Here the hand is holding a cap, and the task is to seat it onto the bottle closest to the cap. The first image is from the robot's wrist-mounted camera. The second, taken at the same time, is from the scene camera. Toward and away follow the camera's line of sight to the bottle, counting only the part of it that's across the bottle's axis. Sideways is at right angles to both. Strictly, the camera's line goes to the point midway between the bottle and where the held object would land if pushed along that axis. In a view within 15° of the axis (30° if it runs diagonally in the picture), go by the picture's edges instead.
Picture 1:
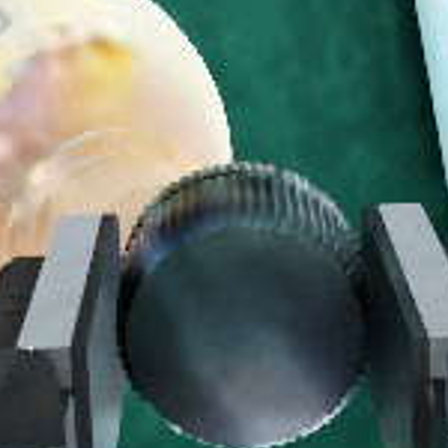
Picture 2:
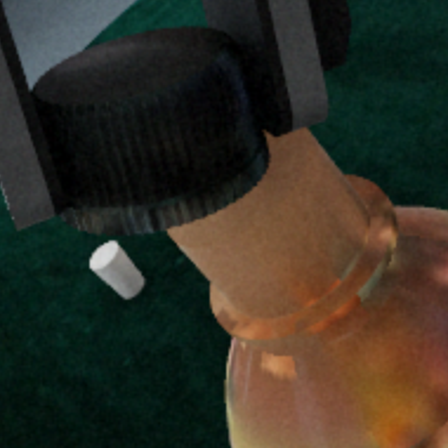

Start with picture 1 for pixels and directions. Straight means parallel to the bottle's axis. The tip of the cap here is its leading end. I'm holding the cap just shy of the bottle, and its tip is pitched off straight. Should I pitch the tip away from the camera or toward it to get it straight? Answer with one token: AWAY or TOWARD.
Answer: TOWARD
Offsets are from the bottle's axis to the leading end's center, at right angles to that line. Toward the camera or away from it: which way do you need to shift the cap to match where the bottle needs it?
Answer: Toward
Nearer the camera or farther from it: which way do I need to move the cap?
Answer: Nearer the camera.
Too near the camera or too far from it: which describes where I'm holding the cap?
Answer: Too far from it.
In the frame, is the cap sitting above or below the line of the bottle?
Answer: Above
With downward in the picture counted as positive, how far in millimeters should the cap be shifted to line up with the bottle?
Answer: +7.1 mm
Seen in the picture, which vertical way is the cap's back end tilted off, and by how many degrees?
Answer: Down, 18°
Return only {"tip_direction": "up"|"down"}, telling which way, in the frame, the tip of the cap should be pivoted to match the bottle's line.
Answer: {"tip_direction": "down"}
